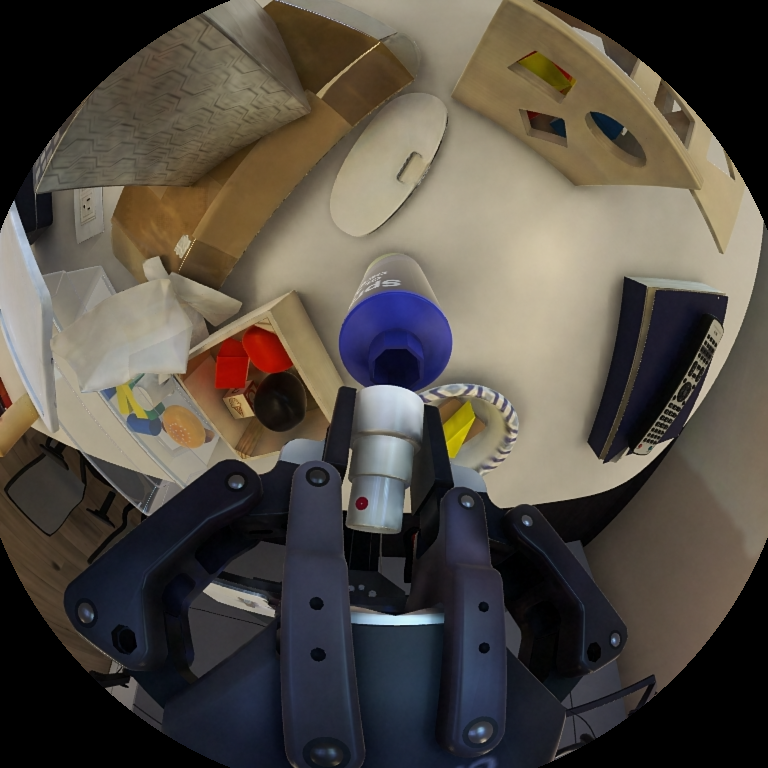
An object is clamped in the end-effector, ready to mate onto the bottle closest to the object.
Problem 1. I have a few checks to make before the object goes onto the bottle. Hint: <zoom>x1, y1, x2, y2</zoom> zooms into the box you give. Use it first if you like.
<zoom>170, 280, 500, 610</zoom>
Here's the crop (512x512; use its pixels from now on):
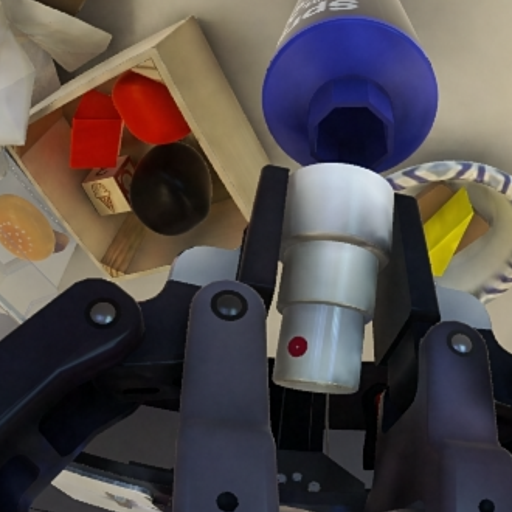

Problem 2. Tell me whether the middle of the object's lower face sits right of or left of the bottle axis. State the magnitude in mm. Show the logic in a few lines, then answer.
Leading end at (338, 194), bottle at (351, 140)
Gap along the axis ≈ 6.7 mm
Pushed straight on, it lands at (339, 178)
Its miss has a component of 12.5 px left
Scale that way ≈ 3.98 px/mm
Offset = 12.5 / 3.98 = 3.1 mm
So: Left, 3.1 mm

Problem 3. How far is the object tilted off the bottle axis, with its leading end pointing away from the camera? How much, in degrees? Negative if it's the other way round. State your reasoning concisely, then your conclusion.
Leading end at (338, 194)
30 mm back along its center line: (326, 312)
If it were straight, that would be at (336, 286)
The difference has a component of 34.6 px away from the camera
At about 3.08 px/mm, that's 34.6 / 3.08 = 11.2 mm
Its rear end leans asin(11.2 / 30) = 22° that way, so its leading end points towards the camera
So: -22

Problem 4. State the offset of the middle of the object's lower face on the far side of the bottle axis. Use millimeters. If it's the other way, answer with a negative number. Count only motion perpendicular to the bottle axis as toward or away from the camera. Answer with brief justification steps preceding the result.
Leading end at (338, 194), bottle at (351, 140)
Gap along the axis ≈ 6.7 mm
Pushed straight on, it lands at (339, 178)
Its miss has a component of 38.2 px away from the camera
Scale that way ≈ 3.37 px/mm
Offset = 38.2 / 3.37 = 11.3 mm
So: +11.3
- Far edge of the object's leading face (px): (340, 220)
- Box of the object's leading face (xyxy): [283, 161, 394, 220]
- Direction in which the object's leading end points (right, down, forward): [0.10, -0.81, 0.58]
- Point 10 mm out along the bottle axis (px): (352, 162)
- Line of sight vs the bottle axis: 30°
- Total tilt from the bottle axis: 23°
